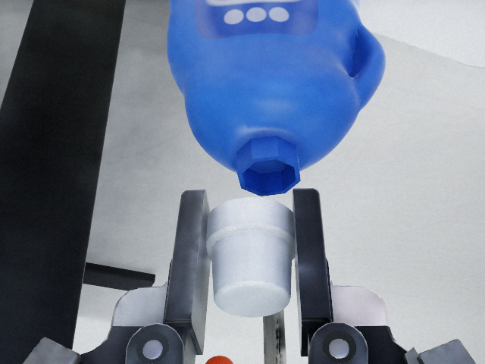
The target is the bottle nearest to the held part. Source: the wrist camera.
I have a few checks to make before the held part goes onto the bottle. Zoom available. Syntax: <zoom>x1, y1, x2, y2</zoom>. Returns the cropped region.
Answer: <zoom>80, 60, 380, 360</zoom>
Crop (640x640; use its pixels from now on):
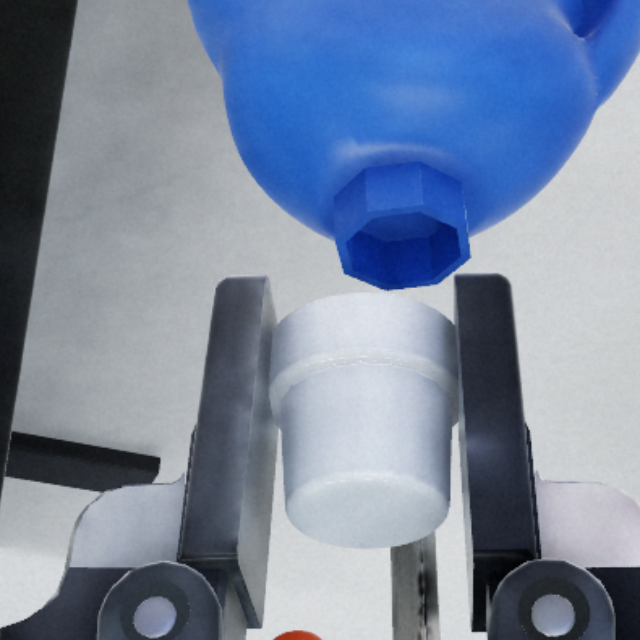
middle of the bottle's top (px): (403, 250)
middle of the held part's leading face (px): (365, 348)
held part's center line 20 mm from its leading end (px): (368, 488)
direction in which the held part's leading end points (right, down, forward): [-0.01, -0.79, 0.62]
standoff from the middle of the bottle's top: 20 mm
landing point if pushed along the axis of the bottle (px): (360, 226)
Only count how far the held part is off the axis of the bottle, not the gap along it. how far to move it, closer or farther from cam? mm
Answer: farther, 6 mm
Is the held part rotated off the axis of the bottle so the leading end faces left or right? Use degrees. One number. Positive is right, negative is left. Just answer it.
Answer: 0.7
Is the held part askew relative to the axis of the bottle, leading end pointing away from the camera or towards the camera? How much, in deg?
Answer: away, 0.6°
